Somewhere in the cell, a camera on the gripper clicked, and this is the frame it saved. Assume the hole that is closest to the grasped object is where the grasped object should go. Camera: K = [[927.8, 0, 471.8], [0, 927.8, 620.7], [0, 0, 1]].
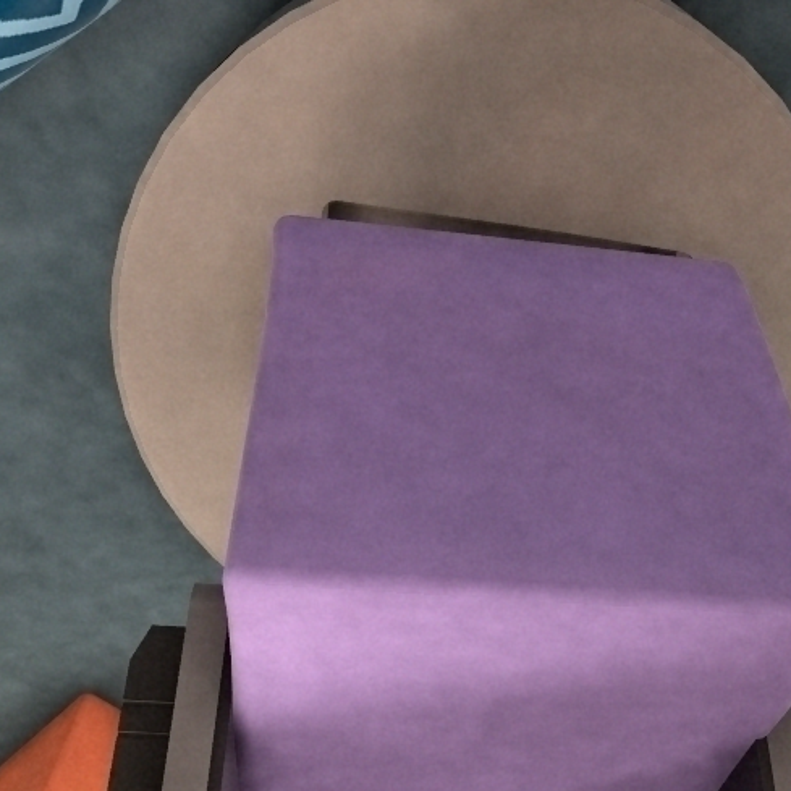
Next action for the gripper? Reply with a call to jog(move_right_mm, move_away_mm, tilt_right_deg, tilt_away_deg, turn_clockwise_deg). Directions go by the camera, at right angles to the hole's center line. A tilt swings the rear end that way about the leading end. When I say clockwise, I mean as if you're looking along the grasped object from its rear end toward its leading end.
jog(0.5, 13.2, 0, -12, 1)

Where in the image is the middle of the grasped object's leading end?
(481, 415)

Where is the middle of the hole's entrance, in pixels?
(482, 399)

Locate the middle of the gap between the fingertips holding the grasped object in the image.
(486, 626)

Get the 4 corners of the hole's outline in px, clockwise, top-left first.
(320, 194), (698, 253), (605, 554), (305, 520)

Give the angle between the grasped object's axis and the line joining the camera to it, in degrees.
40

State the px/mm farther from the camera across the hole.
4.3

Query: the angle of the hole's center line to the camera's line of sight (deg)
27

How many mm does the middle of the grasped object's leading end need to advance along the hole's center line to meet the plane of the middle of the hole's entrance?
31.8 mm

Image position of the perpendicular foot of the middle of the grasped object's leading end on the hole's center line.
(487, 479)

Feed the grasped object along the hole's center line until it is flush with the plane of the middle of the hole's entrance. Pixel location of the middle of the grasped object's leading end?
(476, 340)
